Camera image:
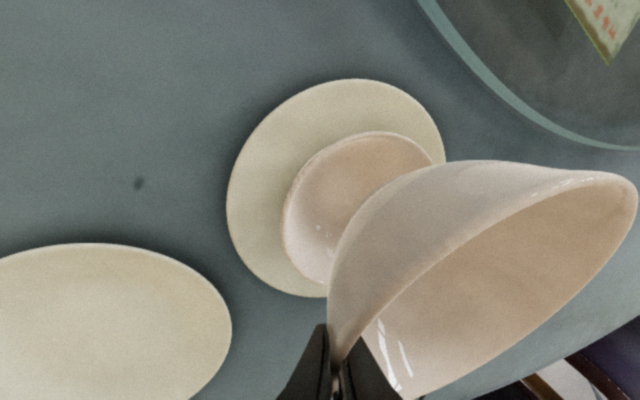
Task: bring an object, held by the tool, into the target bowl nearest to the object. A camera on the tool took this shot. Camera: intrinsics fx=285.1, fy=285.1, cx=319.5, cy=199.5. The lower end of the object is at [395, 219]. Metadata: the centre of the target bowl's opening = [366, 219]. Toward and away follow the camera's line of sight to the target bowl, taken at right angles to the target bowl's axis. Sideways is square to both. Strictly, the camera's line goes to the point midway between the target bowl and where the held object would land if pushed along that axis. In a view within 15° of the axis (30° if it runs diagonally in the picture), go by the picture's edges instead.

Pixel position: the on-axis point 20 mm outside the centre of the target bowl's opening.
[382, 235]
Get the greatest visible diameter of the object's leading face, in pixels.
109 px
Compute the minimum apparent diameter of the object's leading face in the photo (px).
66 px
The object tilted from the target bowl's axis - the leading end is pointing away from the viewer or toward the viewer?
toward
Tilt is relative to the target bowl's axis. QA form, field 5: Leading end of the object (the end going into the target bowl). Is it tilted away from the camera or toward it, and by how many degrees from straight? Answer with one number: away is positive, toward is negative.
-10°
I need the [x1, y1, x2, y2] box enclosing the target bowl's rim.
[286, 136, 436, 286]
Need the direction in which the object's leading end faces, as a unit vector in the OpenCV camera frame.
[-0.35, -0.57, 0.74]
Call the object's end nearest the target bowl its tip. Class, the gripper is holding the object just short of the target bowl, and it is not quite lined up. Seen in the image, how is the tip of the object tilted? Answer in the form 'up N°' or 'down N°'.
up 7°
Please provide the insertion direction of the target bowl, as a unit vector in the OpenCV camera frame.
[-0.32, -0.40, 0.86]
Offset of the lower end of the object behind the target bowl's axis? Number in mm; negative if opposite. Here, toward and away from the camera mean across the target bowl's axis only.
-22.1
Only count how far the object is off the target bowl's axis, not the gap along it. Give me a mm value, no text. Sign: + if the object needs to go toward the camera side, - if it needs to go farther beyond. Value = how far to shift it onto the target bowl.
-22.1
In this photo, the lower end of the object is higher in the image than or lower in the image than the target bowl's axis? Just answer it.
higher
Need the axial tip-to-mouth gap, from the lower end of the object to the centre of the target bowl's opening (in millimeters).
41.8 mm
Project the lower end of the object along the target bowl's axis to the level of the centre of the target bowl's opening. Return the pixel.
[357, 187]
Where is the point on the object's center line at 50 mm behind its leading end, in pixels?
[474, 308]
